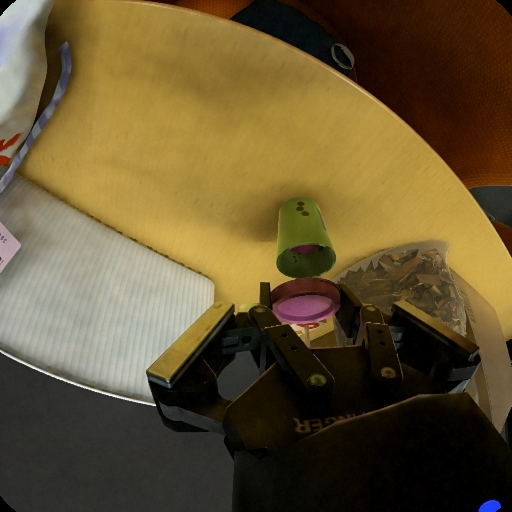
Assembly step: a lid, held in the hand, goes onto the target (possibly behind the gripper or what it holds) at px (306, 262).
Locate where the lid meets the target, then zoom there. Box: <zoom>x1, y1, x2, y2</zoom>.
<zoom>230, 210, 370, 350</zoom>
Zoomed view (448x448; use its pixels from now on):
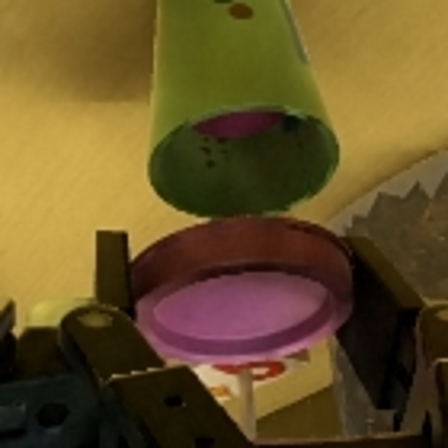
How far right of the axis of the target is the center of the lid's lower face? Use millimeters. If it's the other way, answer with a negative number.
-4.1
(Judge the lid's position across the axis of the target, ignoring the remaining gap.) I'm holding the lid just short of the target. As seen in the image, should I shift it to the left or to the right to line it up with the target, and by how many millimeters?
To the right, 4.1 mm
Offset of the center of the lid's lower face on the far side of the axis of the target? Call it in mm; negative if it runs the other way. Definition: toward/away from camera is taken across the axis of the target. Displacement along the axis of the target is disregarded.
0.7
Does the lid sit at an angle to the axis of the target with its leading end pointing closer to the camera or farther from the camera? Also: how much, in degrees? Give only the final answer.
1° farther
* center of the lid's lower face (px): (238,280)
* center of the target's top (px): (244,168)
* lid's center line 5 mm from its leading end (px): (240,301)
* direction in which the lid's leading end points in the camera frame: [0.01, -0.77, 0.63]
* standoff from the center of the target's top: 28.0 mm
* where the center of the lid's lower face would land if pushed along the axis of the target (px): (227,172)
